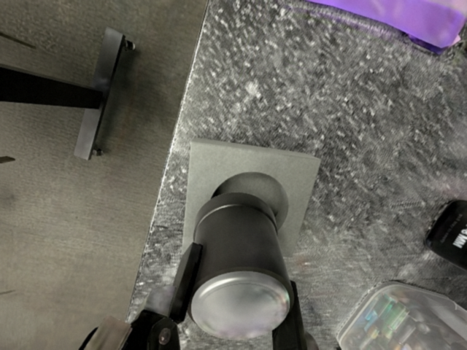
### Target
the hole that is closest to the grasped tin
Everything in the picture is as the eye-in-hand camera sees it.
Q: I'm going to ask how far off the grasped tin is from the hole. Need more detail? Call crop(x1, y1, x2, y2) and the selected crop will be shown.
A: crop(100, 130, 320, 350)
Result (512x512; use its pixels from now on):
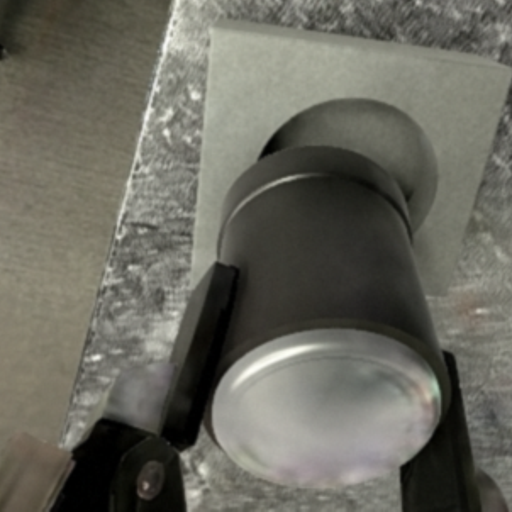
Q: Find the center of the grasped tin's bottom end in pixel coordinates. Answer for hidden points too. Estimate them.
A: (314, 227)
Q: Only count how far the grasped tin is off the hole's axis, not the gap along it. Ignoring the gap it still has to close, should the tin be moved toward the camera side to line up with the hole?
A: Yes
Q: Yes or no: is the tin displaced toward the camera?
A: No
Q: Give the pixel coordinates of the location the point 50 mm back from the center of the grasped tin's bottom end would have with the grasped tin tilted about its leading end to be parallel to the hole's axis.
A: (336, 330)
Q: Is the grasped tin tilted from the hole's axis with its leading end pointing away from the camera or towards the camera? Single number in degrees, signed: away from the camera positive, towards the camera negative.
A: -4
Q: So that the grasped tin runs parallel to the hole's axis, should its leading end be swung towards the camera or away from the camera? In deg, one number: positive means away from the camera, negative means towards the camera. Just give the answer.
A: 4
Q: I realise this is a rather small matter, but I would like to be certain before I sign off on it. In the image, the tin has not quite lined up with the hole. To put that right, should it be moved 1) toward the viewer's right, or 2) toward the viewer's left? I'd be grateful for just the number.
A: 1
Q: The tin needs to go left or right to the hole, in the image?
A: Right
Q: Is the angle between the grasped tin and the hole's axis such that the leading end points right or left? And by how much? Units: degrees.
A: right, 5°
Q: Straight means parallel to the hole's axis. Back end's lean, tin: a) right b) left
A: b
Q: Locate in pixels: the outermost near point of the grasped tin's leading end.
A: (286, 148)
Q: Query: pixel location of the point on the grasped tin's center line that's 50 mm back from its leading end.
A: (323, 342)
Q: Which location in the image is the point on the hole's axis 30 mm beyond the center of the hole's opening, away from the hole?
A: (364, 231)
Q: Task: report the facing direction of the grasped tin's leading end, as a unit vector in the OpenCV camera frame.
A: [-0.04, -0.39, 0.92]
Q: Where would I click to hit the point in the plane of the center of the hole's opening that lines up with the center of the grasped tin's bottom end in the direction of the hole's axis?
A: (311, 213)
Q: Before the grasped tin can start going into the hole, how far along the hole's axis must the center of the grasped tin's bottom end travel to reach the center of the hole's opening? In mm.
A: 10.0 mm
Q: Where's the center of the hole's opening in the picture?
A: (347, 188)
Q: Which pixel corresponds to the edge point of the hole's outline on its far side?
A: (368, 262)
